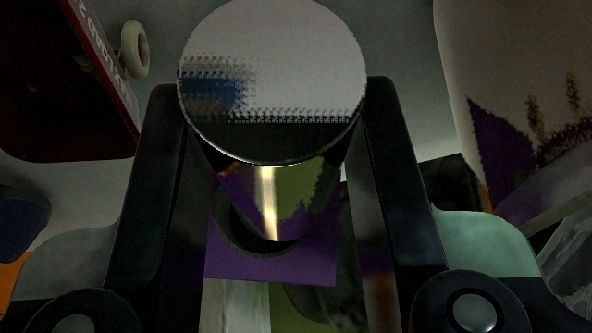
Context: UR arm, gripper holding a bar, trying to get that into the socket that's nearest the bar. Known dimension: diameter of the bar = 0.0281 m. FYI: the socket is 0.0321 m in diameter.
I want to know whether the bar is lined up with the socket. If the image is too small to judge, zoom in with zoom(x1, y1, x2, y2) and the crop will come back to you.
zoom(70, 13, 390, 333)
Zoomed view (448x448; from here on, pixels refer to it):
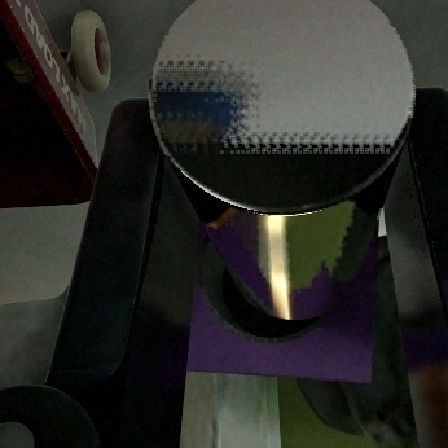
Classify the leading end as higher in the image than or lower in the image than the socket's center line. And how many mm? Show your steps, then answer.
Leading end at [295, 252], socket at [271, 268]
Gap along the axis ≈ 20.9 mm
Pushed straight in, it lands at [297, 265]
Its miss has a component of 3.5 px up in the image
Scale that way ≈ 4.22 px/mm
Offset = 3.5 / 4.22 = 0.8 mm
So: 0.8 mm higher
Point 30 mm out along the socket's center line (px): [263, 250]
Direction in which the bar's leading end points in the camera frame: [-0.01, 0.27, 0.96]
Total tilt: 5 degrees
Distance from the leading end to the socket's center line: 6.1 mm
